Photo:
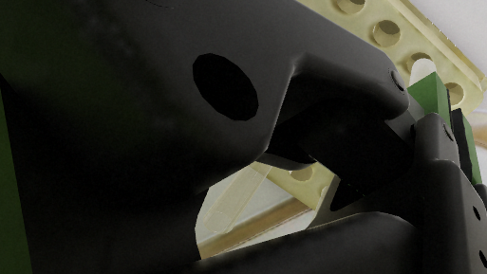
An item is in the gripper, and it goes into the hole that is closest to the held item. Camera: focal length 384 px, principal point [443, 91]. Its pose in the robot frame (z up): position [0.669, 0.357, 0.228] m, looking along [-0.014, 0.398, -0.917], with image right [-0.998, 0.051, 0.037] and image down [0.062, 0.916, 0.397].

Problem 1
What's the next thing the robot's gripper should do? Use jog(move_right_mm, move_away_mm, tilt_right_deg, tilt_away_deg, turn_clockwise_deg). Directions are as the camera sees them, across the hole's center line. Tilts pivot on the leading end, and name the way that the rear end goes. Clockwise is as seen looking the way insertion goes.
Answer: jog(-1.9, -1.7, 1, 0, 0)
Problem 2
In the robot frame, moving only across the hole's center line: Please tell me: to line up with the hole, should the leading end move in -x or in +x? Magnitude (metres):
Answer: +x, 0.0017 m
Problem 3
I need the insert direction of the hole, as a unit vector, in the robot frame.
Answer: [0.00, 0.00, -1.00]
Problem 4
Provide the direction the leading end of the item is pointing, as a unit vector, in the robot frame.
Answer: [-0.02, 0.01, -1.00]
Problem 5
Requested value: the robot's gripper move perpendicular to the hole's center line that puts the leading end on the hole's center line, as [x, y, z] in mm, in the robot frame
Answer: [1.7, -1.9, 0.0]
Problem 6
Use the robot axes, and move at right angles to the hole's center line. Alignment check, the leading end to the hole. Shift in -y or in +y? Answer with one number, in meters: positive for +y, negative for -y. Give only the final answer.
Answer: -0.0019
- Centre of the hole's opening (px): [420, 64]
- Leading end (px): [424, 69]
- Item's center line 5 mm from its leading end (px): [423, 73]
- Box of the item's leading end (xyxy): [412, 58, 436, 80]
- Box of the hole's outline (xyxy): [407, 52, 433, 77]
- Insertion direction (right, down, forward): [-0.04, -0.40, 0.92]
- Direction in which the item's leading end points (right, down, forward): [-0.02, -0.39, 0.92]
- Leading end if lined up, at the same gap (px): [420, 65]
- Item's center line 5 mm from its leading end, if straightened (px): [424, 73]
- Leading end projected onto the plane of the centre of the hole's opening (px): [424, 68]
